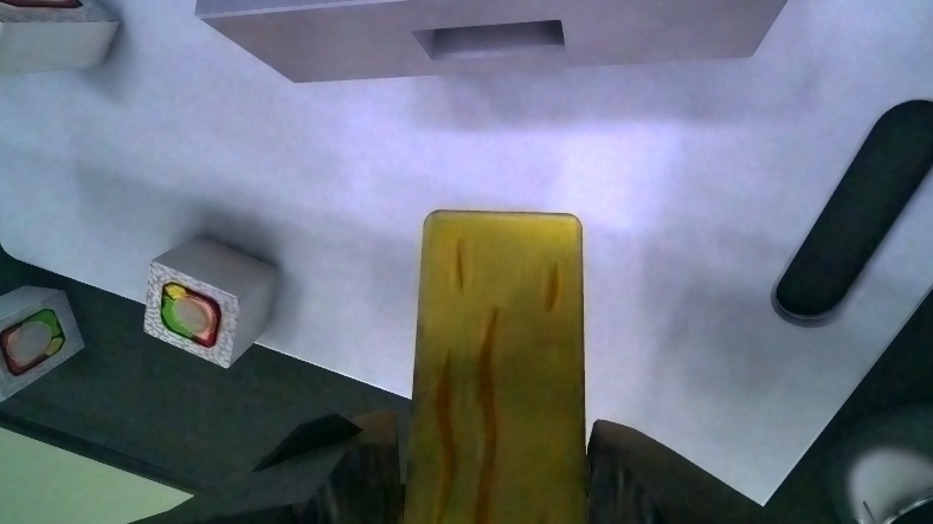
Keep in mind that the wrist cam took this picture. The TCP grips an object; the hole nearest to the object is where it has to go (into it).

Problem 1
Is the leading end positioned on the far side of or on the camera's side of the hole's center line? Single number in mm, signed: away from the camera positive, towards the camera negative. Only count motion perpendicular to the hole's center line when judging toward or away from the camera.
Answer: 2

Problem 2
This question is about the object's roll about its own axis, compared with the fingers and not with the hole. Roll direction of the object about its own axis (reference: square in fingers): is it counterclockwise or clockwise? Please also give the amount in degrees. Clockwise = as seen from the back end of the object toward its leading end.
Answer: 5° clockwise

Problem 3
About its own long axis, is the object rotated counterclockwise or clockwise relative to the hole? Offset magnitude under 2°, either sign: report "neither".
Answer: clockwise

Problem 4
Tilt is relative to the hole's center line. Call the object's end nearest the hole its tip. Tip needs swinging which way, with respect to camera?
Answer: Toward the camera.

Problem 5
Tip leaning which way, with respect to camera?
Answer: Away from the camera.

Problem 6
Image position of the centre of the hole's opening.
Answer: [490, 41]

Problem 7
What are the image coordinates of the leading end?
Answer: [503, 216]

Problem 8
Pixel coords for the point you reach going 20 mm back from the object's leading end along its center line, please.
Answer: [499, 338]

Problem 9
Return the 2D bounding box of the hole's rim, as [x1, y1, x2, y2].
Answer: [410, 19, 566, 60]

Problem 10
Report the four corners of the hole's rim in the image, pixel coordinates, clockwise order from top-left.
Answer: [410, 30], [561, 19], [566, 52], [432, 60]

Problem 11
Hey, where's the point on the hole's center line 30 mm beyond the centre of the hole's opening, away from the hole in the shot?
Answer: [483, 204]

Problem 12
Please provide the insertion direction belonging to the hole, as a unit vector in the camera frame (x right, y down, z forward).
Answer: [0.03, -0.98, 0.21]

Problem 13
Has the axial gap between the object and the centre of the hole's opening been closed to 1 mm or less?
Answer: no

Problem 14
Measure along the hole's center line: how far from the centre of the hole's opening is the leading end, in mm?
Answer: 32 mm

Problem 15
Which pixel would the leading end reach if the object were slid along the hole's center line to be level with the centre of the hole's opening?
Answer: [508, 47]

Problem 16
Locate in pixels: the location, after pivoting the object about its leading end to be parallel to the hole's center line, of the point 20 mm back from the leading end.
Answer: [498, 338]
